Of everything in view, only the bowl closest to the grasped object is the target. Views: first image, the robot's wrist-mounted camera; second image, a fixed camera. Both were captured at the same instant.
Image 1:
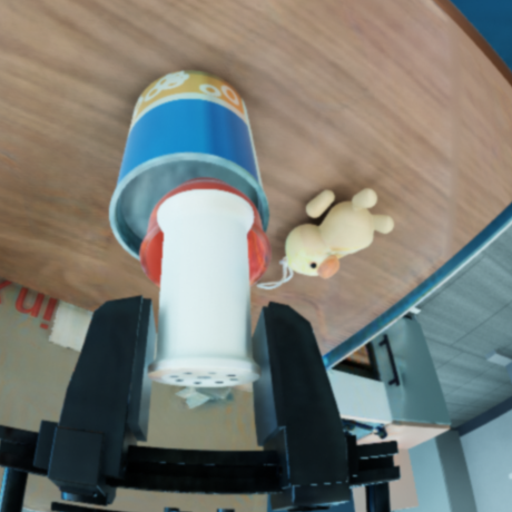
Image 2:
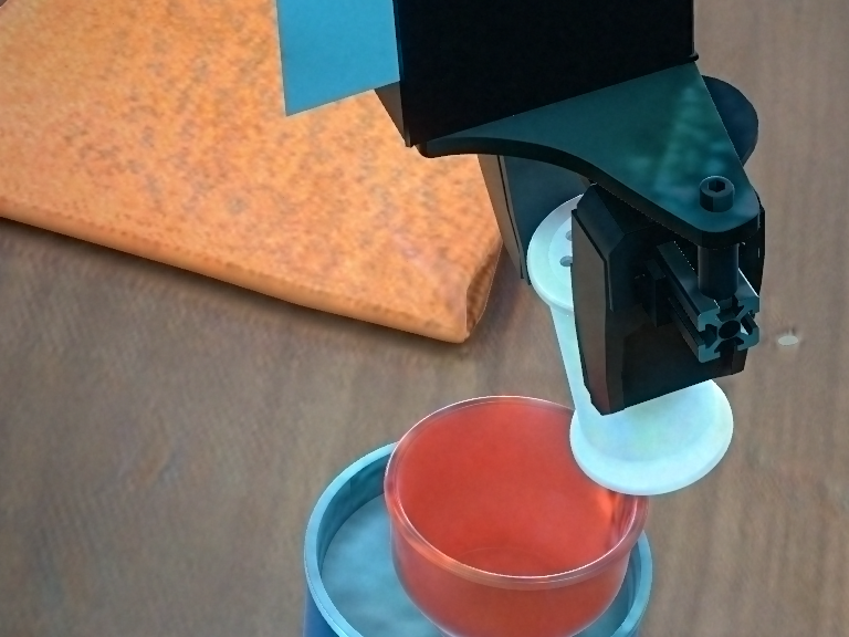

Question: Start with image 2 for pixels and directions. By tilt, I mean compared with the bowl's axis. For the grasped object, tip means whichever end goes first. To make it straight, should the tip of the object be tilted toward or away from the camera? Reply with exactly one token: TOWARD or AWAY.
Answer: TOWARD
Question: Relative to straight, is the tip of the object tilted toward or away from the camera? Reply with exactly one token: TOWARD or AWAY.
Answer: AWAY
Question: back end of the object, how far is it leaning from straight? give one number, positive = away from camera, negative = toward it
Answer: -8°
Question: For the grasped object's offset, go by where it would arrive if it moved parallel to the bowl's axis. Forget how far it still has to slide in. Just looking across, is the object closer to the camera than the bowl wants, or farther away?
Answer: farther away
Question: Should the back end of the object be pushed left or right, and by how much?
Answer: Right, 14°
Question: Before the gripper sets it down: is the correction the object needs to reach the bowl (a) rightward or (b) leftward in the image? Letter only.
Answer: b
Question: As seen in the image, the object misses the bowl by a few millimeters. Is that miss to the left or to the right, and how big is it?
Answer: To the right, 22.2 mm
